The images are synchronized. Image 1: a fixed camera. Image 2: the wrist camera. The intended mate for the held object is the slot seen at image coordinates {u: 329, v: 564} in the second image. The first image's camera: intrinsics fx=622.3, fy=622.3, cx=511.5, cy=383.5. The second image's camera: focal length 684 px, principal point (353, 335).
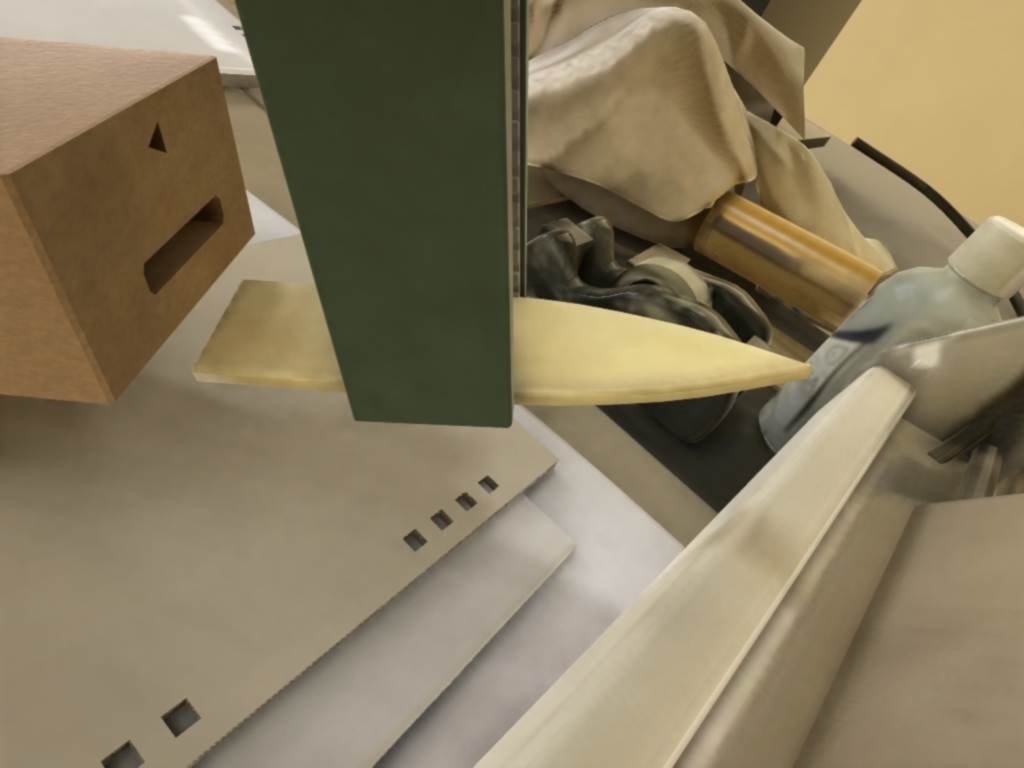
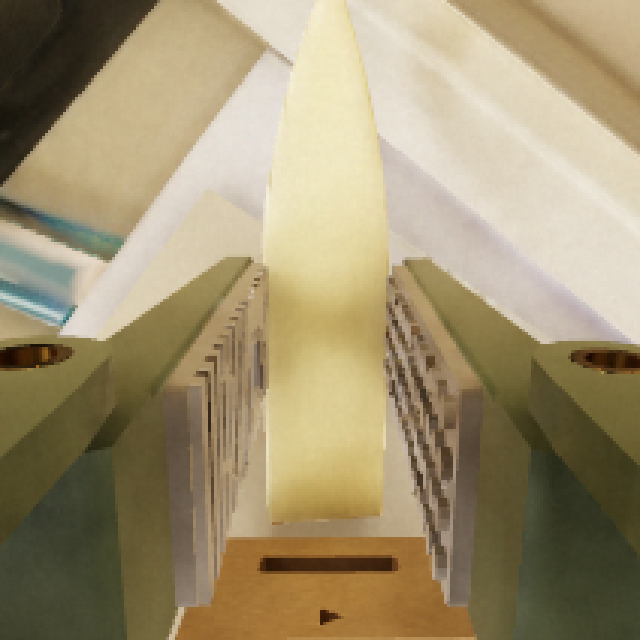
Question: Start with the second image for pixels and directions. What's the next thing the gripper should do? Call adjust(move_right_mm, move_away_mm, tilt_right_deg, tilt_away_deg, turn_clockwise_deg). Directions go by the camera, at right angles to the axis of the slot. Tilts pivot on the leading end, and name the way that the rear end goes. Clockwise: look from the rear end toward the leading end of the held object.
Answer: adjust(0.6, -16.4, 0, 2, 9)
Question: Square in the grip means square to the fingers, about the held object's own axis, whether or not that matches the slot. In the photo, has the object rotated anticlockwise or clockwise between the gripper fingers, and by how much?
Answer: It has rotated 9° anticlockwise between the fingers.
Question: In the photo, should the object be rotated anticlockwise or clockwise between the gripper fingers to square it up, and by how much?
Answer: It should be rotated 9° clockwise between the fingers.
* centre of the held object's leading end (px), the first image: (219, 327)
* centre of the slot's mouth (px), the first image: (187, 241)
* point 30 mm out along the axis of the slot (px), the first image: (384, 259)
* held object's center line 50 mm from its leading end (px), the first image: (513, 348)
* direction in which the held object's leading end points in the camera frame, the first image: [-1.00, -0.07, 0.03]
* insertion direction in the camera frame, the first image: [-1.00, -0.09, 0.01]
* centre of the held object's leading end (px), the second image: (325, 518)
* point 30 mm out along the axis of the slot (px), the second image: (329, 396)
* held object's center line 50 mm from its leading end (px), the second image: (326, 263)
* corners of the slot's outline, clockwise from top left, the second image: (260, 557), (397, 556), (400, 571), (256, 572)
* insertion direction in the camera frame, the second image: [-0.01, 0.98, 0.19]
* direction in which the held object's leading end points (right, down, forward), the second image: [-0.01, 0.98, 0.22]
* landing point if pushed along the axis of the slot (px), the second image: (325, 520)
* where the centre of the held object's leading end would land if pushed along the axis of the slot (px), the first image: (216, 326)
